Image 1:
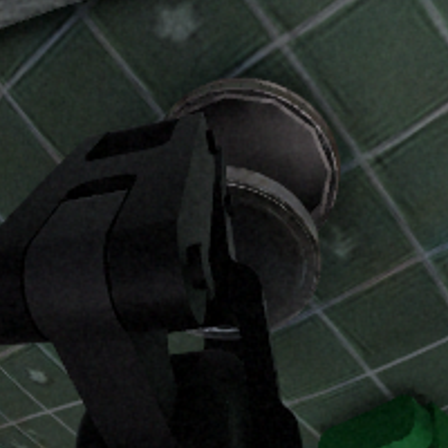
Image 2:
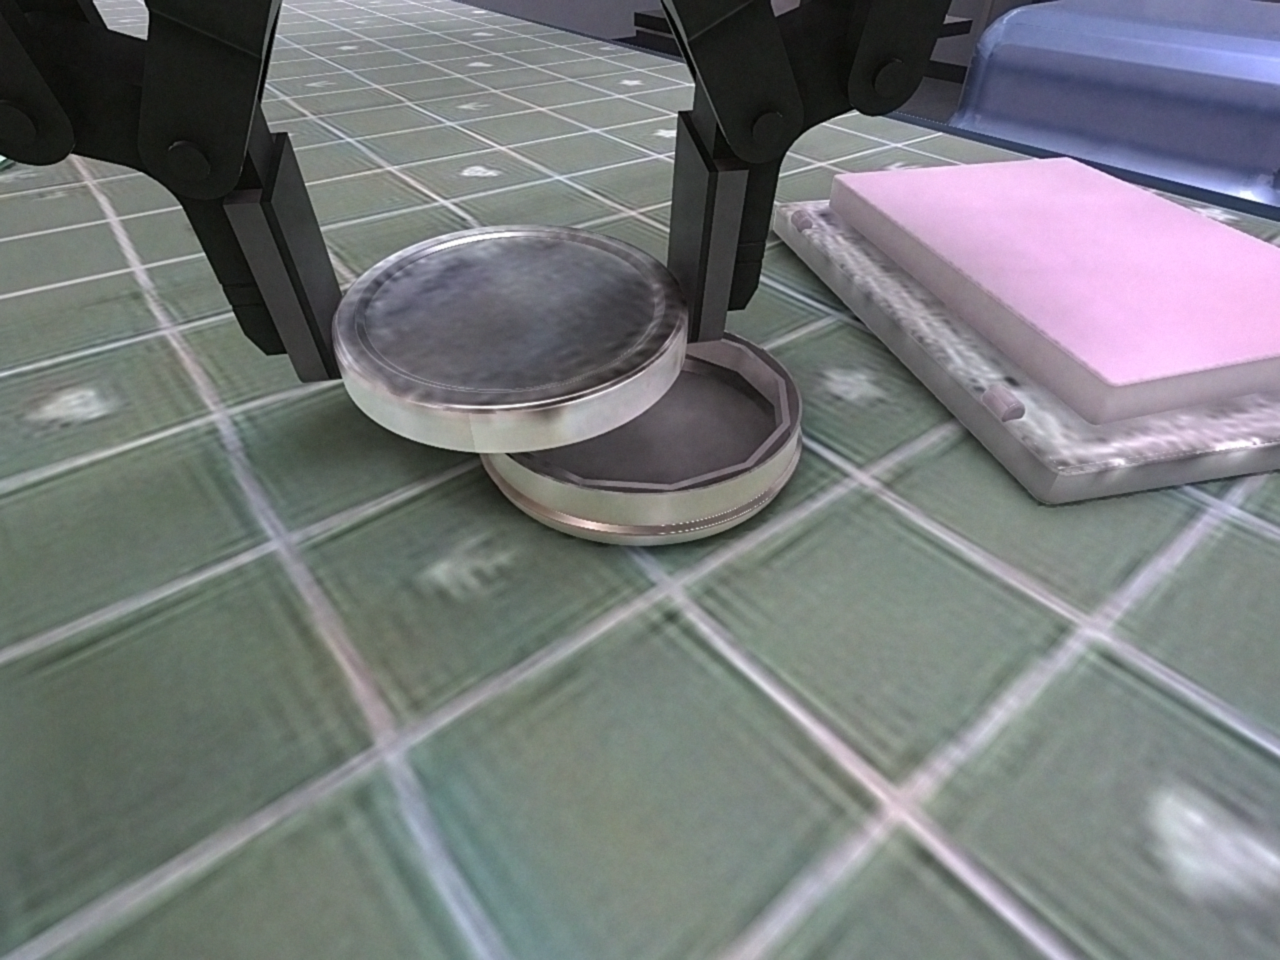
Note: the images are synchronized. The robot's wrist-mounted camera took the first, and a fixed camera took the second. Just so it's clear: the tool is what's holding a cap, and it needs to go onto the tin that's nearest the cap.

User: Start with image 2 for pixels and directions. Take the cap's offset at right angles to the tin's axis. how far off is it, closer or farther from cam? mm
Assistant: farther, 7.5 mm
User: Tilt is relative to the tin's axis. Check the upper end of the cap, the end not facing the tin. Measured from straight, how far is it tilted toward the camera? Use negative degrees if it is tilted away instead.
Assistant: 4°
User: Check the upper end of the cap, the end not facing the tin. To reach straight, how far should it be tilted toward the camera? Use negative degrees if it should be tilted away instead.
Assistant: -4°
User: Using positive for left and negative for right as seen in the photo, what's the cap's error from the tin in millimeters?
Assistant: +23.9 mm
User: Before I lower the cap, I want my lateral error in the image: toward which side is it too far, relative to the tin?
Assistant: The left.
